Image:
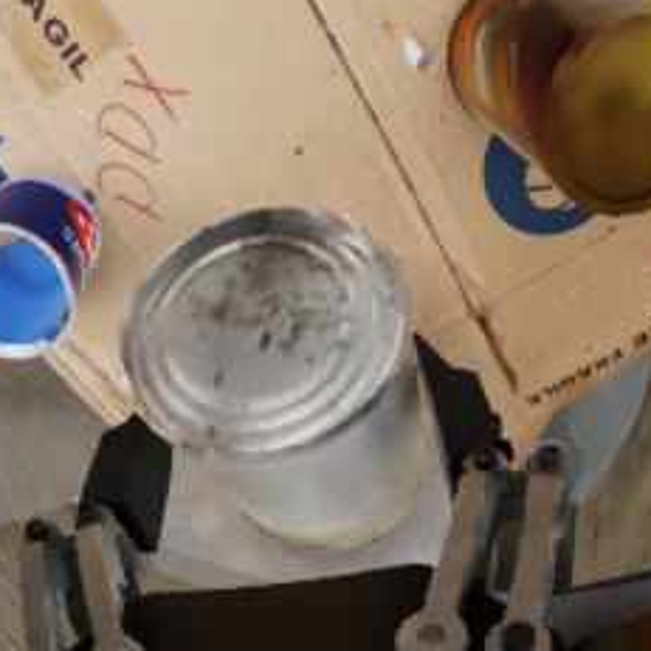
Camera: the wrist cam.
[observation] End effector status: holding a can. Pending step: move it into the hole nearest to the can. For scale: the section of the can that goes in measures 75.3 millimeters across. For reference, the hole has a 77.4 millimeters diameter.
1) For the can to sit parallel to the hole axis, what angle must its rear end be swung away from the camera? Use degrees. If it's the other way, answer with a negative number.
7
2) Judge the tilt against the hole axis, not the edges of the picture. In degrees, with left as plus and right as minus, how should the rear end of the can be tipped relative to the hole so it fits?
-13°
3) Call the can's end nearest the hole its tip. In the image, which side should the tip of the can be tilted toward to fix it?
Left
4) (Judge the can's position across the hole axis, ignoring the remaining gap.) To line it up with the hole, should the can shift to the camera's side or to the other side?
the other side
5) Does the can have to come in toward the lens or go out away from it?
out
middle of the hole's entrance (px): (322, 467)
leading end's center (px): (326, 455)
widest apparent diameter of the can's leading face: 204 px
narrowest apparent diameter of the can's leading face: 180 px
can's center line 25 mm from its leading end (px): (314, 429)
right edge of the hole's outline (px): (414, 484)
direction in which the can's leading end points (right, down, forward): [0.16, 0.68, 0.71]
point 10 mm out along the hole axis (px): (324, 457)
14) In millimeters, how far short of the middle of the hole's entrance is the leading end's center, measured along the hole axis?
Hard to tell from this far: probably 8 to 36 mm. A closer look would settle it.
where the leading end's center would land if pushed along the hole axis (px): (319, 484)
